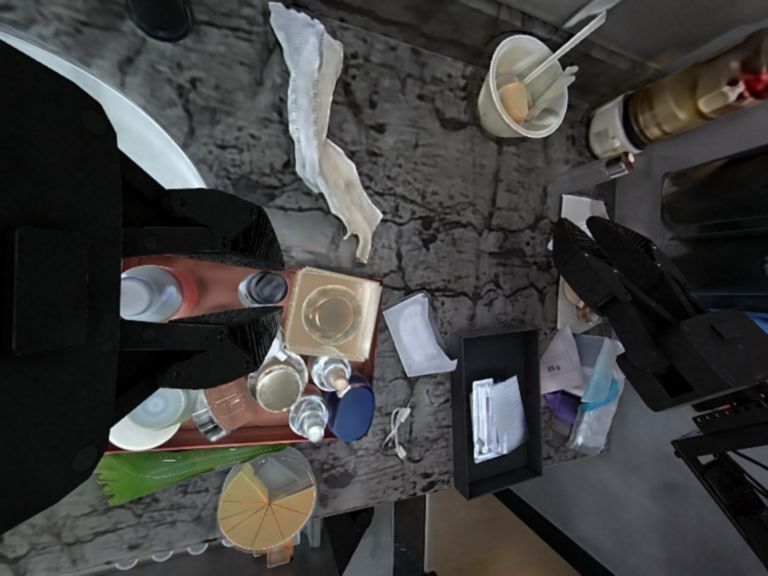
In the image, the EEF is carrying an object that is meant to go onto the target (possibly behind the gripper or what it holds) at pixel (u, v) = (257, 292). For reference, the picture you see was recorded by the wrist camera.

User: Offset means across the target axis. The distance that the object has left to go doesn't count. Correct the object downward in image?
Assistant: Yes
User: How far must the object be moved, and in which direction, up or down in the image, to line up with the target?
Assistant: 3.7 mm down
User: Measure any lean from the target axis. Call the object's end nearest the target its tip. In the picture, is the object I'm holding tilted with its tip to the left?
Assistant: Yes
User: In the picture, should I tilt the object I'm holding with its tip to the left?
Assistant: No
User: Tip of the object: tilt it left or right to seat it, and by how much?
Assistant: Right by 9°
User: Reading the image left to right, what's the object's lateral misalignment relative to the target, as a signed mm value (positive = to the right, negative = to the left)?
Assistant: +2.7 mm
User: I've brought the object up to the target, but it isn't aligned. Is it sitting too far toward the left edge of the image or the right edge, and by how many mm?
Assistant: The right edge, 2.7 mm
